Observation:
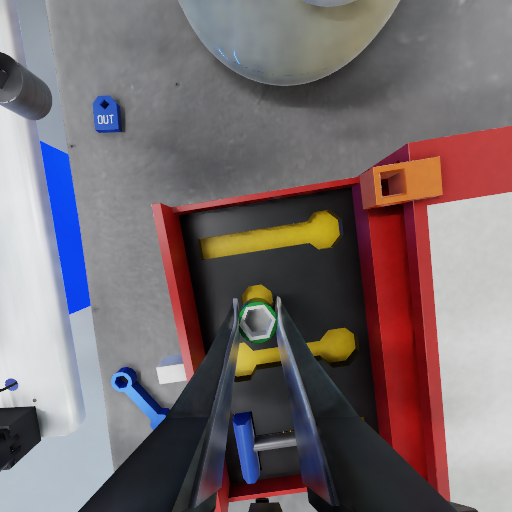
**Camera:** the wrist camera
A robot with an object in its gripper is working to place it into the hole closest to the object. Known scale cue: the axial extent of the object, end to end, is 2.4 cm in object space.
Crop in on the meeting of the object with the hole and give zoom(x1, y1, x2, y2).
zoom(210, 260, 310, 360)
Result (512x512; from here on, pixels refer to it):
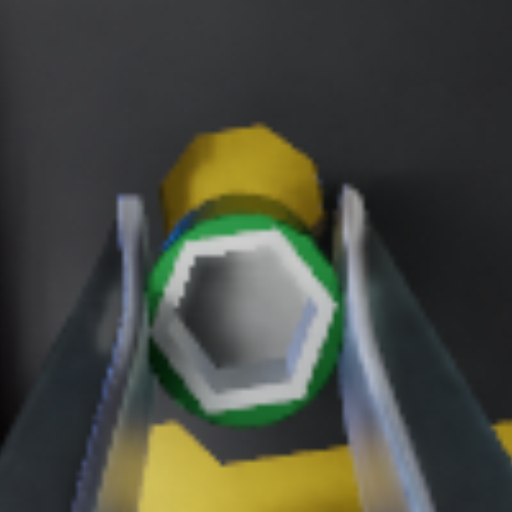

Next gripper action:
Swing the object's back end 13° further from the camera, pivoting on its leading end. Move the object 3.7 mm nearer to the camera. Then push it straight in.

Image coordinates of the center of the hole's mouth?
[241, 208]

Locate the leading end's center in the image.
[241, 276]

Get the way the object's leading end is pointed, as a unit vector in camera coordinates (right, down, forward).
[0.00, 0.14, 0.99]

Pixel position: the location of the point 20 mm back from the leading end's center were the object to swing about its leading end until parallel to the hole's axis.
[242, 351]

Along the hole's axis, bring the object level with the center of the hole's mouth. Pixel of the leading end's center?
[241, 232]
